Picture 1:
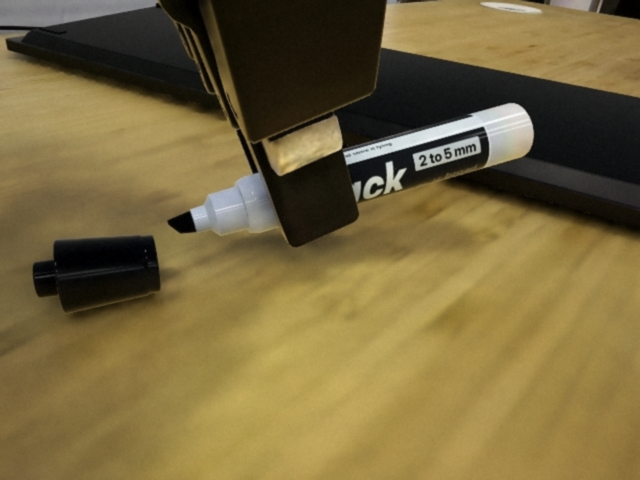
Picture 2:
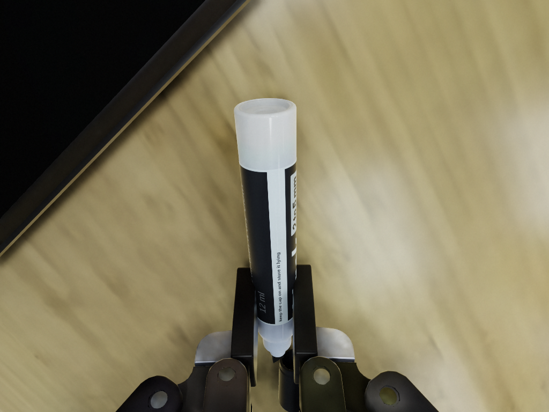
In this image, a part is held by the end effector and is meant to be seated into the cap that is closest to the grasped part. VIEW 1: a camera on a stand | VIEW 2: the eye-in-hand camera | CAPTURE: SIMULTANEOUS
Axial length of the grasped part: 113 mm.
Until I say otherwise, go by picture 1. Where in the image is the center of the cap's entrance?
x=156, y=263

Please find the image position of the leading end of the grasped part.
x=168, y=226

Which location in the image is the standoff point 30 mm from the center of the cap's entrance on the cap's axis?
x=266, y=247

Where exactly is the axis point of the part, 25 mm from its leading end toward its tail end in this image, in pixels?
x=255, y=201

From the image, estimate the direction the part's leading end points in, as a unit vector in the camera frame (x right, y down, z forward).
[-0.93, 0.29, -0.24]

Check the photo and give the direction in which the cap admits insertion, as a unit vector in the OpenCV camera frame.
[-0.92, 0.13, -0.36]

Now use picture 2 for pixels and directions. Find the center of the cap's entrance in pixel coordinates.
x=296, y=359

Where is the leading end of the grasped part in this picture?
x=276, y=360

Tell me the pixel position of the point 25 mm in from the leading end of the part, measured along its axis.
x=274, y=321

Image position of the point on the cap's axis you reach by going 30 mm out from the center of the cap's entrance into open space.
x=293, y=304

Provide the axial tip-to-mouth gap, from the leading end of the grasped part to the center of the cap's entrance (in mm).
4.7

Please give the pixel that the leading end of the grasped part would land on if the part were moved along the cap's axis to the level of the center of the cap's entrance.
x=276, y=369

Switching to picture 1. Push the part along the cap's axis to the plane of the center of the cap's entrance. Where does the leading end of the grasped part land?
x=150, y=228

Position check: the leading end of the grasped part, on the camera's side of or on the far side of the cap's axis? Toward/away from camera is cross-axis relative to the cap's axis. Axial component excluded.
far side

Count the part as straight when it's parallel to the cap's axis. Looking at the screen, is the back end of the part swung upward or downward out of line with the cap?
upward

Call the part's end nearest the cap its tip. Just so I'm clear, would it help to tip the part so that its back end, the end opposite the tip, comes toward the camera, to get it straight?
No

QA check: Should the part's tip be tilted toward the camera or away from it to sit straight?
The tip should be tilted 7° toward the camera.
